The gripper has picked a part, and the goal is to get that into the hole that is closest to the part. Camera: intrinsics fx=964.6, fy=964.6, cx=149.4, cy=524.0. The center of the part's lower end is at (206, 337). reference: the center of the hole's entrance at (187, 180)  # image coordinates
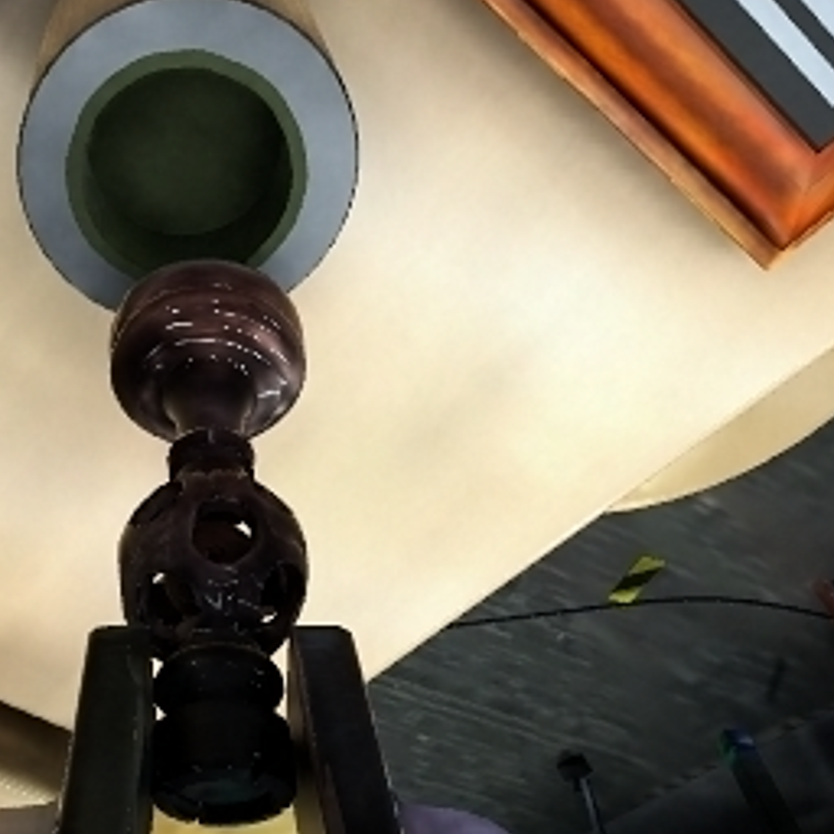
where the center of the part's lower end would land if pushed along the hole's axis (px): (203, 302)
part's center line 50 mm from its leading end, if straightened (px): (225, 558)

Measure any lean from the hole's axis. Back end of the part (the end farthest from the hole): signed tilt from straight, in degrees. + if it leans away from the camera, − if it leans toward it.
8°

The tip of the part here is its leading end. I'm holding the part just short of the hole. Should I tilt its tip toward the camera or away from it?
Away from the camera.

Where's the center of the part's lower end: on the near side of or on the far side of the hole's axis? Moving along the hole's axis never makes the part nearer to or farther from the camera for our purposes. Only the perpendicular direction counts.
far side

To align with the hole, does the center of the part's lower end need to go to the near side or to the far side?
near side

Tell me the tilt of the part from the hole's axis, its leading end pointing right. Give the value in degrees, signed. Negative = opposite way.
+2

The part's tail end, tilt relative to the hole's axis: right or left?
left

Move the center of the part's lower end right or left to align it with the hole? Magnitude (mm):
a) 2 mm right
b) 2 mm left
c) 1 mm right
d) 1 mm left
d
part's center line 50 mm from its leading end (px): (217, 598)
